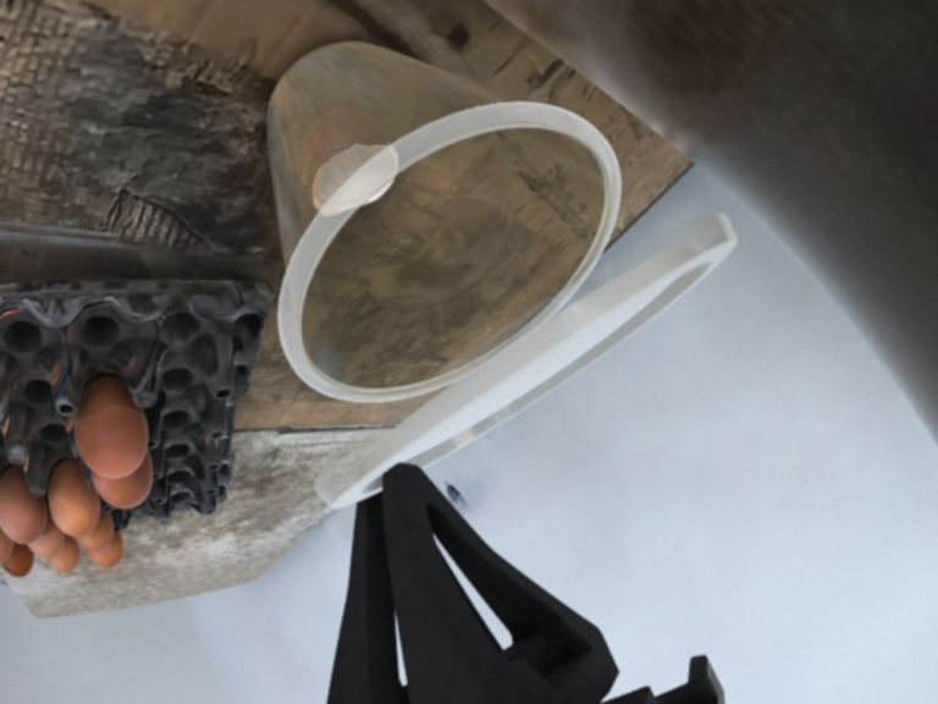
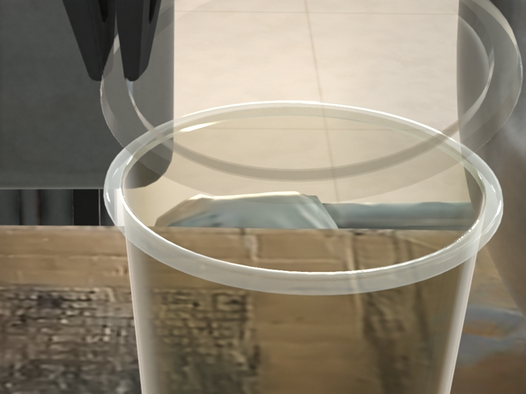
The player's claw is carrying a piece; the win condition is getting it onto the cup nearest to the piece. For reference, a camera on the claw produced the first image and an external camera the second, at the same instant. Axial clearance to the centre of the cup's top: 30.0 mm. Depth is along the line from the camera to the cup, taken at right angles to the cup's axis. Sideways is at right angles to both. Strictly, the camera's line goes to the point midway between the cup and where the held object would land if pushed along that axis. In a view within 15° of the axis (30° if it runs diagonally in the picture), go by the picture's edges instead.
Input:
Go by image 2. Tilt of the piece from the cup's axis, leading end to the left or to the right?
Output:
right
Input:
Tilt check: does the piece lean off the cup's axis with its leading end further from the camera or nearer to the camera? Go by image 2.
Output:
further
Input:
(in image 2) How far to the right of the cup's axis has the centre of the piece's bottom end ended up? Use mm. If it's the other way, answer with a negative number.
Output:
0.4
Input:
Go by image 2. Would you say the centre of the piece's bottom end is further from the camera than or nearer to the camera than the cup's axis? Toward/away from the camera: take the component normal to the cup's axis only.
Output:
further
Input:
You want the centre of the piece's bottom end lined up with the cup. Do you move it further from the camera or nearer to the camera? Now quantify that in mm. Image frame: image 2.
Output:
nearer, 4.5 mm
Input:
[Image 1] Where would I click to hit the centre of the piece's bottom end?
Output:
(531, 369)
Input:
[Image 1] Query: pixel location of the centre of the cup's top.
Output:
(476, 289)
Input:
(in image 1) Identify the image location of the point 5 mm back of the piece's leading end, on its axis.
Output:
(543, 387)
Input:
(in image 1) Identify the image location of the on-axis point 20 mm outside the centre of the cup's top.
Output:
(515, 342)
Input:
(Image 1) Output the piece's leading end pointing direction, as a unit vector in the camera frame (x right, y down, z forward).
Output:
[-0.52, -0.82, 0.22]
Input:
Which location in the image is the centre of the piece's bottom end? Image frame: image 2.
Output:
(310, 73)
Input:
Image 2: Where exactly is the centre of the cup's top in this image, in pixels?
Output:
(303, 181)
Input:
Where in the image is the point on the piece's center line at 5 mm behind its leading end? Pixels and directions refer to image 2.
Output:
(309, 58)
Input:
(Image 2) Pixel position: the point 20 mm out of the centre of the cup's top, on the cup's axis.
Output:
(306, 114)
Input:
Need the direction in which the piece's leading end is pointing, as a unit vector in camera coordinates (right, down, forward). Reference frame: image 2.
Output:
[0.07, 0.78, 0.62]
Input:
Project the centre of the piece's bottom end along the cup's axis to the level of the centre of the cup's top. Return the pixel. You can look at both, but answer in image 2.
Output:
(305, 173)
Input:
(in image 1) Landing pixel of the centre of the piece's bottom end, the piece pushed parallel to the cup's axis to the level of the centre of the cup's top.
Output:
(469, 283)
